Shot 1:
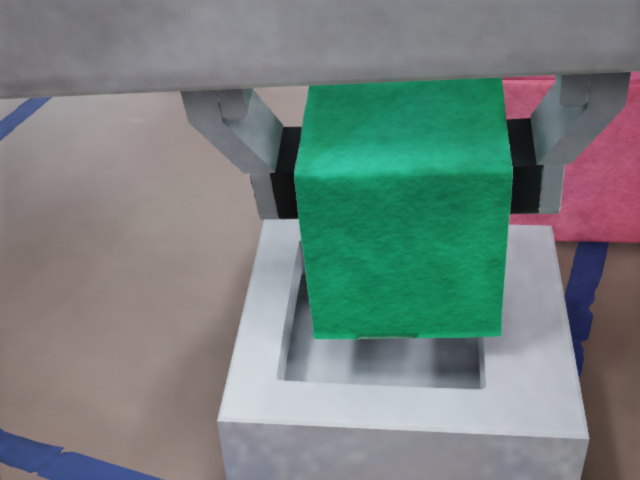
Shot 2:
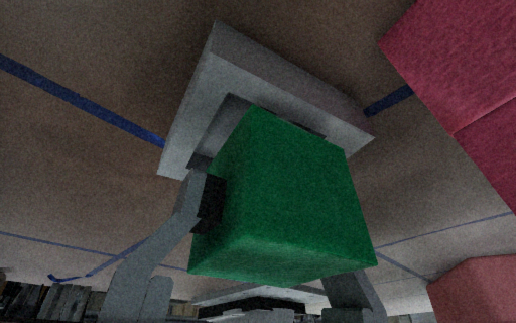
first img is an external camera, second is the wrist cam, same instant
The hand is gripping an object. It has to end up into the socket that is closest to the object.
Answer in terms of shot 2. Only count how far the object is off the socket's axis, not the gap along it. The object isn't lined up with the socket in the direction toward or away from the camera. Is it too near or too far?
Too near
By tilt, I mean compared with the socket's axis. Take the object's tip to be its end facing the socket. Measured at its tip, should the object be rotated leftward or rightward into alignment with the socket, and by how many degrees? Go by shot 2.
Leftward, 5°
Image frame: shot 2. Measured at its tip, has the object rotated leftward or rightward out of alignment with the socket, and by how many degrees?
Rightward, 5°
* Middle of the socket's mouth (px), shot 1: [384, 307]
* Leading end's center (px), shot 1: [406, 268]
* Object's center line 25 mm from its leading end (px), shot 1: [401, 193]
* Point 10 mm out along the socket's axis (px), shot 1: [384, 278]
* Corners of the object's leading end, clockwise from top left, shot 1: [327, 211], [490, 206], [502, 337], [311, 340]
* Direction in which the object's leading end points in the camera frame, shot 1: [0.11, 0.77, 0.63]
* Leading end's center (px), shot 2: [268, 161]
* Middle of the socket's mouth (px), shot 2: [251, 153]
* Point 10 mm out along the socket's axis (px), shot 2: [251, 169]
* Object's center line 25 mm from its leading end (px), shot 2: [267, 208]
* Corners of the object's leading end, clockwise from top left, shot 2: [252, 102], [344, 149], [278, 198], [203, 172]
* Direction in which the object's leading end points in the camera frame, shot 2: [0.05, -0.77, 0.63]
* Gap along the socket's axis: 8.0 mm
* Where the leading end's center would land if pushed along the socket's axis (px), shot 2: [267, 149]
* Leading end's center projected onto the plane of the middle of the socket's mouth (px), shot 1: [406, 291]
